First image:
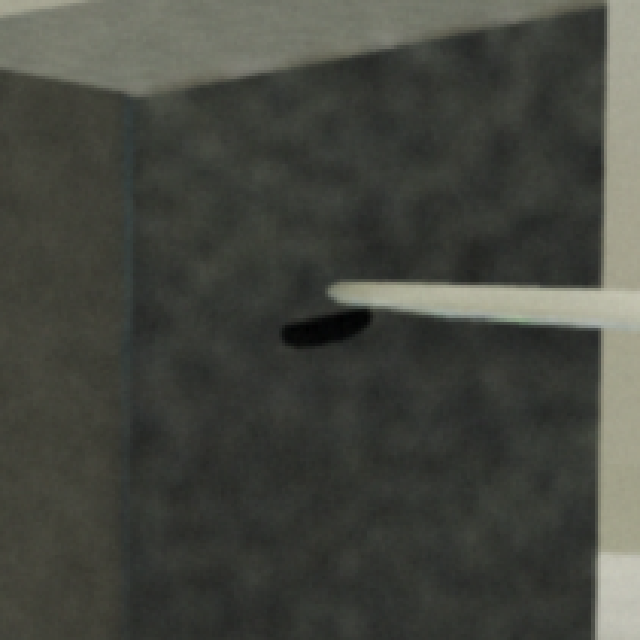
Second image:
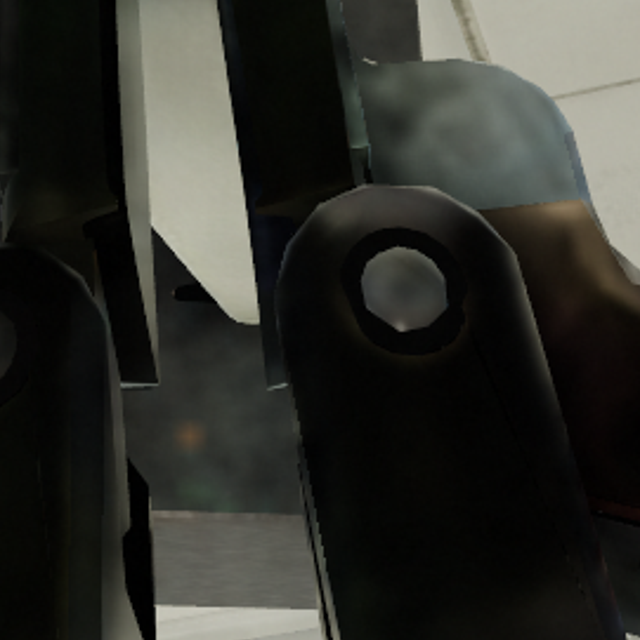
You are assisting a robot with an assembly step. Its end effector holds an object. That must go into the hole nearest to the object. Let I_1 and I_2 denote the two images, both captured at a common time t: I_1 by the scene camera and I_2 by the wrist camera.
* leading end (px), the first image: (327, 289)
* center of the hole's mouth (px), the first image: (326, 330)
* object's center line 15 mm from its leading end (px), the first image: (481, 307)
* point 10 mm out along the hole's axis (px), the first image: (414, 348)
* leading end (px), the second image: (256, 322)
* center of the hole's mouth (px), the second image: (224, 292)
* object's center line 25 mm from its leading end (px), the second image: (238, 218)
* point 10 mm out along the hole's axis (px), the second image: (235, 251)
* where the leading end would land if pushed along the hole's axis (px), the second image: (252, 333)
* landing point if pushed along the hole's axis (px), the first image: (302, 284)
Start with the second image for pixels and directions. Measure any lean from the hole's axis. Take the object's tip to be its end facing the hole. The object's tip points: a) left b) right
b
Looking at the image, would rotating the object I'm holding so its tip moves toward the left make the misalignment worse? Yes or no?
No
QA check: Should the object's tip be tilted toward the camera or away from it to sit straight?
The tip should be tilted 4° toward the camera.
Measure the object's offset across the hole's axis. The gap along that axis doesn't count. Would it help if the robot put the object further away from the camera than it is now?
Yes
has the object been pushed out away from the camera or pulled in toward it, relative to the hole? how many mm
pulled in toward the camera, 3 mm
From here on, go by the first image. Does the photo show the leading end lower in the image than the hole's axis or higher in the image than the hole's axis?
higher
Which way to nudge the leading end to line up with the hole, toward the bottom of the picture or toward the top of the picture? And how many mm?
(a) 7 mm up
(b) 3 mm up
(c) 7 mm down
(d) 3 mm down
d
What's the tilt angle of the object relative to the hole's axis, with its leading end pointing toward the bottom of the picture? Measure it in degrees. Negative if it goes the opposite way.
4
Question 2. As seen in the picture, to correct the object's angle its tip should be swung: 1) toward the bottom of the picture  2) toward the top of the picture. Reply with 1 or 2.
2
